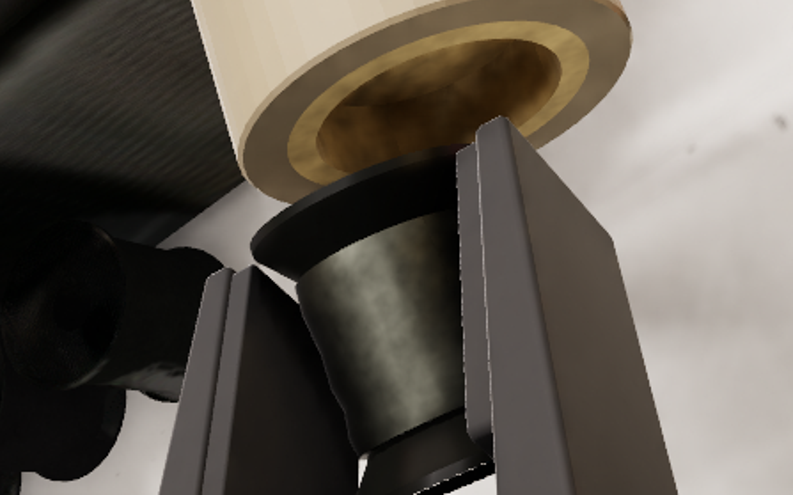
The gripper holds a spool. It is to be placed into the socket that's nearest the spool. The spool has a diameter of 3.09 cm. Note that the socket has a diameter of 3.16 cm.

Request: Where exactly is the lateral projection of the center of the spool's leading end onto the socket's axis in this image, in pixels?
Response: x=460, y=166
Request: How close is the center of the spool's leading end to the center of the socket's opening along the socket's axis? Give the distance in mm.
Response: 7.8 mm
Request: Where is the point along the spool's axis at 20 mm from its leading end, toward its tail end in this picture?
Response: x=433, y=357
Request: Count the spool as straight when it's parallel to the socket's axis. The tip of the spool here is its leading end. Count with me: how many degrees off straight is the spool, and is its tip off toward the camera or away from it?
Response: 8.6 degrees, toward the camera.
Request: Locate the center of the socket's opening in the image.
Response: x=440, y=111
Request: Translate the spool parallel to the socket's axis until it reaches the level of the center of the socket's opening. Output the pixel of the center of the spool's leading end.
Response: x=352, y=146
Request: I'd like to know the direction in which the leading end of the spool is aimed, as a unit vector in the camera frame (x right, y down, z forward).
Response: [-0.37, -0.87, 0.31]
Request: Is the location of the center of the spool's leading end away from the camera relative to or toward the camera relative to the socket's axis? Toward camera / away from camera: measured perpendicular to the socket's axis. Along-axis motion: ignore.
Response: away
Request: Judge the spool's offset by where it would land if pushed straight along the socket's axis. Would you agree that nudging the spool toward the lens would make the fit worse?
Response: No
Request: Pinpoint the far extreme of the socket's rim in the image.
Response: x=453, y=160
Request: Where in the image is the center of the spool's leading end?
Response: x=371, y=202
